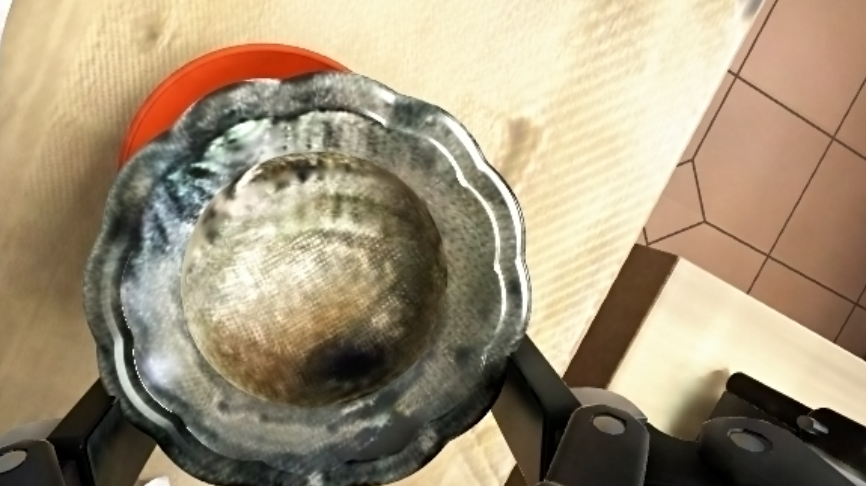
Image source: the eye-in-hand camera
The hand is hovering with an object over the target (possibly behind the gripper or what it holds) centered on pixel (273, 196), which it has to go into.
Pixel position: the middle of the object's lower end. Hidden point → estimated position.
x=317, y=265
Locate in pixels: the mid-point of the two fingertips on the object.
x=331, y=343
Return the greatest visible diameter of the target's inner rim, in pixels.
286
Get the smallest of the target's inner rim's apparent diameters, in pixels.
277
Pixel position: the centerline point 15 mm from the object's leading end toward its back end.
x=318, y=280
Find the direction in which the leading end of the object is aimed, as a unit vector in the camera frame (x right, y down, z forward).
[-0.14, -0.14, 0.98]
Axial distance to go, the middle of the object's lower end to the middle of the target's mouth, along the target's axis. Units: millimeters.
Hard to tell when looking along the axis: roughly 0 to 10 mm. A side view would help.
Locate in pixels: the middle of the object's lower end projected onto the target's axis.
x=273, y=196
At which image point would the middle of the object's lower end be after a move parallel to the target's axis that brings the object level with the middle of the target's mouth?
x=317, y=264
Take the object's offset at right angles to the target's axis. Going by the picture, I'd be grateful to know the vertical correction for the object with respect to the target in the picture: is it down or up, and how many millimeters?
Up, 18.4 mm
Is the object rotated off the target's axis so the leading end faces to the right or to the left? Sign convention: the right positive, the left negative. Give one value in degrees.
1
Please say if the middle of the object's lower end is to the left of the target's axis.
No
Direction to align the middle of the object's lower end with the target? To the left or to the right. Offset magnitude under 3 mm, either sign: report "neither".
Left
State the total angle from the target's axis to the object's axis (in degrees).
1
